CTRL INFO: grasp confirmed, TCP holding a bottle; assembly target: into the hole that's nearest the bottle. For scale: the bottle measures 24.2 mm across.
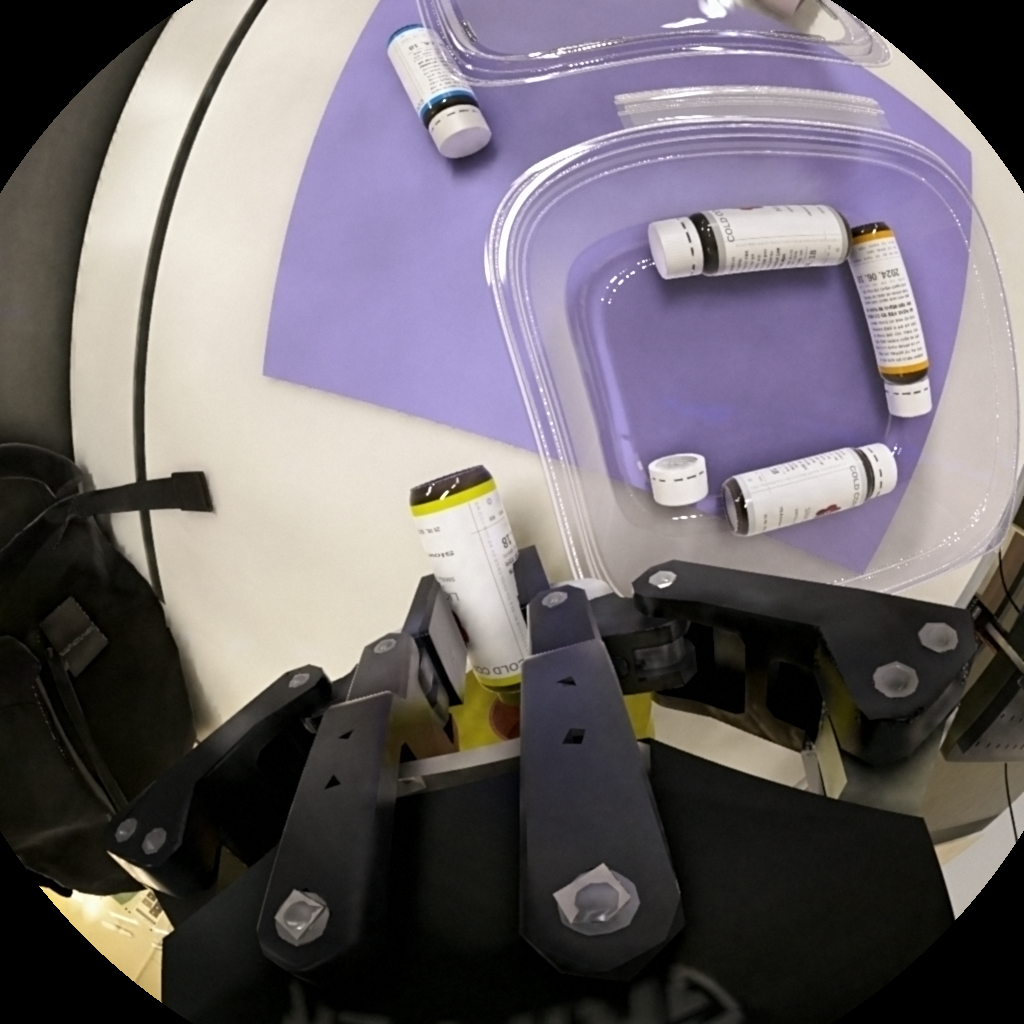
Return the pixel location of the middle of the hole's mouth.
(535, 707)
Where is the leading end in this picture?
(523, 689)
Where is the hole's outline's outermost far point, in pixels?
(525, 680)
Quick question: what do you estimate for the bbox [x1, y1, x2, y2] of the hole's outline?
[492, 677, 580, 741]
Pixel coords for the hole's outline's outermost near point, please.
(547, 738)
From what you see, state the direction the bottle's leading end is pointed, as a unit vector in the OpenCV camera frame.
[0.30, 0.94, 0.18]
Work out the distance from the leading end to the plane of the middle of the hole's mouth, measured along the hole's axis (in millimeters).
10.0 mm
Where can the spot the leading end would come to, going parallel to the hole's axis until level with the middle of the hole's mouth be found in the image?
(530, 709)
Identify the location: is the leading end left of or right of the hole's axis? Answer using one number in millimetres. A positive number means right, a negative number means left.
-1.8
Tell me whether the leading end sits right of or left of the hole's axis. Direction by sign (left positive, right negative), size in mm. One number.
1.8
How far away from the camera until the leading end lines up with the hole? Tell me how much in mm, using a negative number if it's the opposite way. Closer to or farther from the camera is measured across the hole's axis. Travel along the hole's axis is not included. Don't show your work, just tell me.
0.3
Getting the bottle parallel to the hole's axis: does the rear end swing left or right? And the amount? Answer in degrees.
Right, 1°
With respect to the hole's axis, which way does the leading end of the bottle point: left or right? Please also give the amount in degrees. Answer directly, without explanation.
Right, 1°
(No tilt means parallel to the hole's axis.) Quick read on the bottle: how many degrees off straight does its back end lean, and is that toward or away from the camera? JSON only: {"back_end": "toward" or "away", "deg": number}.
{"back_end": "away", "deg": 8}
